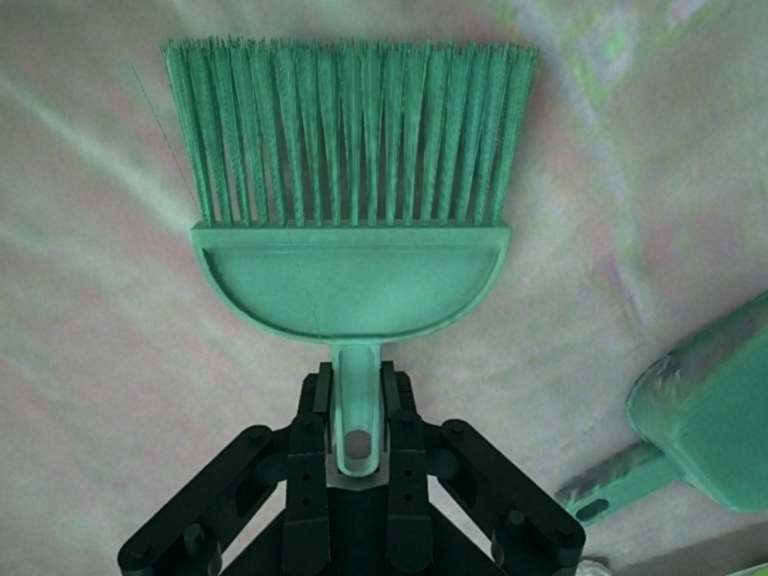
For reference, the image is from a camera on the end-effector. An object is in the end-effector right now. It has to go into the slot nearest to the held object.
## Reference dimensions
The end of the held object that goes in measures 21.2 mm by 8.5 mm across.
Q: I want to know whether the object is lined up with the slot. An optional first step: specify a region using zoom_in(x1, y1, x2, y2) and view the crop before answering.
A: zoom_in(280, 360, 470, 550)
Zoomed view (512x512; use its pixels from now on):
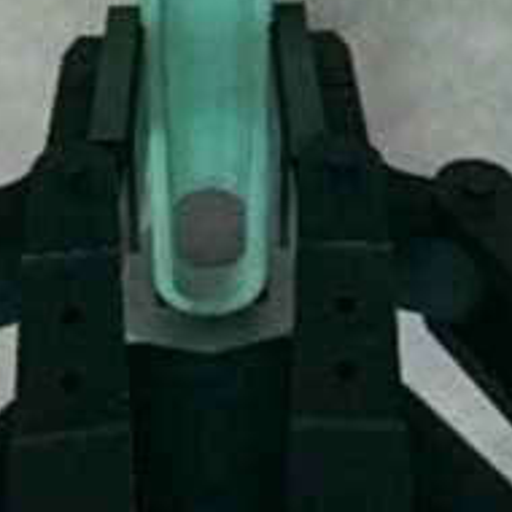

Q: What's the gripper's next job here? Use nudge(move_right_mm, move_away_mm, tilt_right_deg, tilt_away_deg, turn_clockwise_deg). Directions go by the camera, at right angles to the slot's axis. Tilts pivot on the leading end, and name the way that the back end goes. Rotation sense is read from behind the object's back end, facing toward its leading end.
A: nudge(0.1, 5.1, -1, -1, 2)
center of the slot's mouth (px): (211, 284)
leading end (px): (211, 298)
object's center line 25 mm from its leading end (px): (209, 201)
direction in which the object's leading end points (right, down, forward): [-0.01, 0.90, 0.44]
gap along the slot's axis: 2 mm
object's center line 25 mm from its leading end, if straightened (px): (206, 202)
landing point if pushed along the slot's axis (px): (211, 305)
